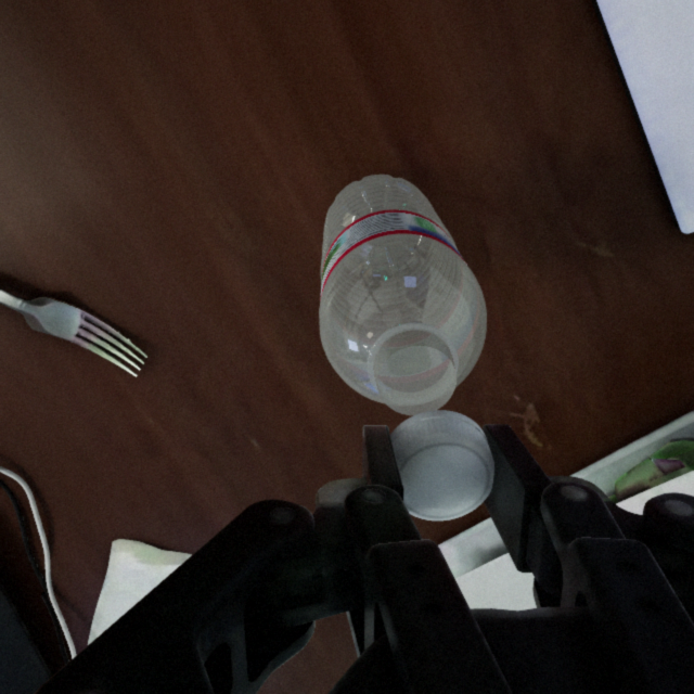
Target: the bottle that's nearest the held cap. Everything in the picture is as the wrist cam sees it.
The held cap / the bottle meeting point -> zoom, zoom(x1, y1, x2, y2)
zoom(290, 310, 550, 570)
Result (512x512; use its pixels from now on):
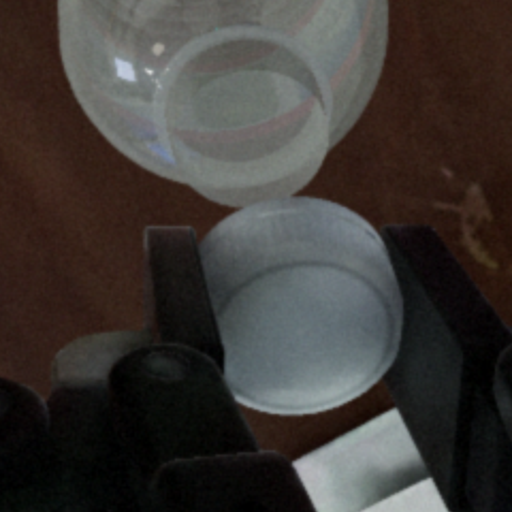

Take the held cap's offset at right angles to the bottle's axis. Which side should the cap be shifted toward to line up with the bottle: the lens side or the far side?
the lens side

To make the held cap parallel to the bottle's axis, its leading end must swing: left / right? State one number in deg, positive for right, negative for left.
1

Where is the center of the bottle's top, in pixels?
(250,140)

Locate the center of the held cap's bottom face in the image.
(287,283)

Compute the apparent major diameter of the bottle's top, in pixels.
158

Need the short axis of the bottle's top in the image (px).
137

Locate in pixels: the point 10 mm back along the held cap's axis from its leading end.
(299,329)

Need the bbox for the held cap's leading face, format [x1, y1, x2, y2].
[183, 195, 390, 365]

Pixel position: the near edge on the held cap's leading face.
(266,198)

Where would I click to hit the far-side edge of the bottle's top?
(266,206)

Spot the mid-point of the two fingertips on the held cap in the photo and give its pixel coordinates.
(283,287)

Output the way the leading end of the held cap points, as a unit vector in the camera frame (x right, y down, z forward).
[-0.03, -0.44, 0.90]

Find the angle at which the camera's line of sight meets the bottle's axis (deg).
29

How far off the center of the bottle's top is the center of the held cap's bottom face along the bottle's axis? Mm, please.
27.3 mm

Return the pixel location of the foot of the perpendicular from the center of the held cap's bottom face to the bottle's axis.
(274,236)

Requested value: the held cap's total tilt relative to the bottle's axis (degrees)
1
